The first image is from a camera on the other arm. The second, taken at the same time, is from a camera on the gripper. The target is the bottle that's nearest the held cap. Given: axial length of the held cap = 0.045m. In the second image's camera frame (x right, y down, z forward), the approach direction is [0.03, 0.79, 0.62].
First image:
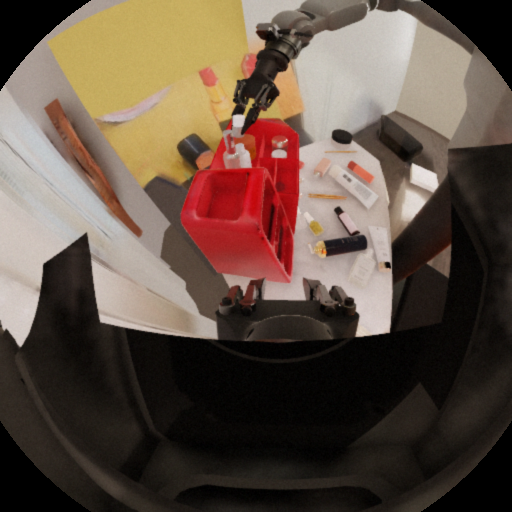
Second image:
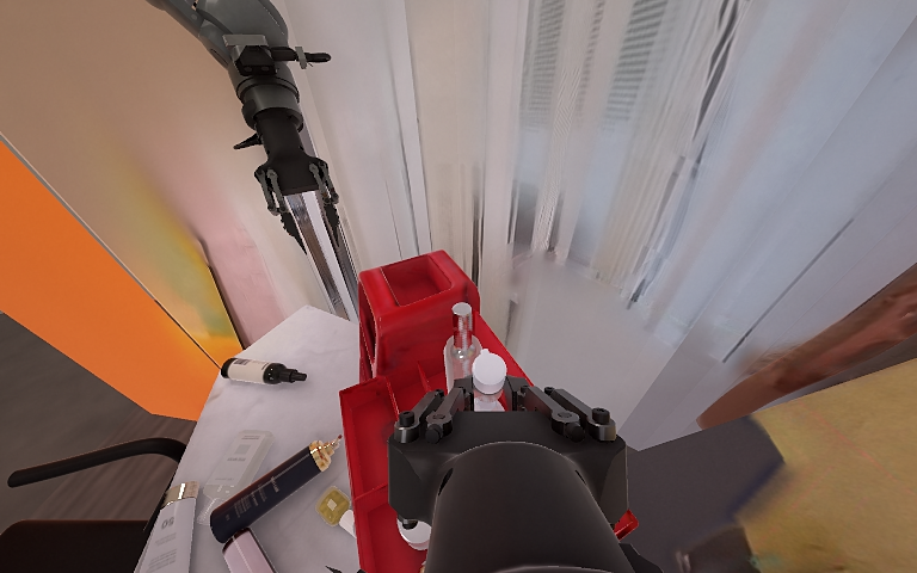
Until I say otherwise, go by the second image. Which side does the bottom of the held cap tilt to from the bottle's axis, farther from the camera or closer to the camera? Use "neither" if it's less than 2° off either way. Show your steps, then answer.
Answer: Bottom at [487, 387]
30 mm back along its center line: [488, 375]
If it were straight, that would be at [488, 365]
The difference has a component of 9.1 px closer to the camera
At about 1.14 px/mm, that's 9.1 / 1.14 = 8.0 mm
Its tail end leans asin(8.0 / 30) = 15° that way, so its bottom points farther from the camera
Answer: Farther
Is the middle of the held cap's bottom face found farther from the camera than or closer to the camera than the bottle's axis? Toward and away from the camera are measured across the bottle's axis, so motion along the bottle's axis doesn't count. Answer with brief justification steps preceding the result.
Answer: The second image: bottom at [487, 387], bottle at [486, 400]
The first image: bottom at [238, 135], bottle at [239, 145]
Let g be the gap along the axis, d the offset away from the second image's camera, and s the offset to the right in the second image
s ≈ 0.3 mm
In the second image it looks 10.1 mm out along the axis: 0.49 g + 0.87 d = 10.1
In the first image it looks 21.6 mm out along the axis: 0.83 g - 0.37 d + 0.42 s = 21.6
Solving: g = 24.8 mm, d = -2.4 mm
Answer: Closer
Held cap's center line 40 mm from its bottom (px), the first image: [238, 118]
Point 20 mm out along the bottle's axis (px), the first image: [237, 138]
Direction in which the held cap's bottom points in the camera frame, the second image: [0.06, 0.59, 0.80]
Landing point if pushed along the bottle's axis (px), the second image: [486, 402]
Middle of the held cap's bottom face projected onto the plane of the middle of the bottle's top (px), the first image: [239, 145]
